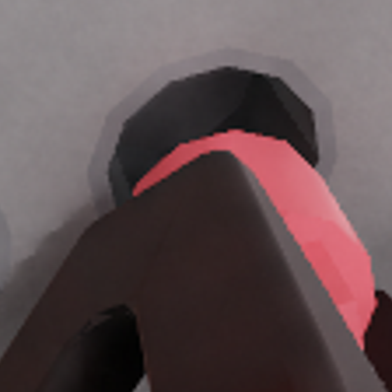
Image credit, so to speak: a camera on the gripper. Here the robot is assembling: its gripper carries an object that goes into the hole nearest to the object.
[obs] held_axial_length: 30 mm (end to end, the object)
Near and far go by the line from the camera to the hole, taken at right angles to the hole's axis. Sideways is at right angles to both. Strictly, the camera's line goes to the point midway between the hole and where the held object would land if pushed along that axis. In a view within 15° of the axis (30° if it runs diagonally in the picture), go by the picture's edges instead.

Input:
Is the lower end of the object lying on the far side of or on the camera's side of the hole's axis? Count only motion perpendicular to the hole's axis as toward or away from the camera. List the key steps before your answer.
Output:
Leading end at [222, 220], hole at [215, 164]
Gap along the axis ≈ 2.0 mm
Pushed straight in, it lands at [216, 207]
Its miss has a component of 38.2 px away from the camera
Scale that way ≈ 9.67 px/mm
Offset = 38.2 / 9.67 = 4.0 mm
Answer: far side
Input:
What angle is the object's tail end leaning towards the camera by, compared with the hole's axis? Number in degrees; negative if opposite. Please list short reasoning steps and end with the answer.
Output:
Leading end at [222, 220]
10 mm back along its center line: [253, 286]
If it were straight, that would be at [259, 292]
The difference has a component of 8.3 px towards the camera
At about 9.96 px/mm, that's 8.3 / 9.96 = 0.8 mm
Its tail end leans asin(0.8 / 10) = 5° that way, so its leading end points away from the camera
Answer: 5
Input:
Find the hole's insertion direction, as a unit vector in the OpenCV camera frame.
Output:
[-0.26, -0.48, 0.84]
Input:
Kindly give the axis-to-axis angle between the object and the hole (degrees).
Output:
5 deg
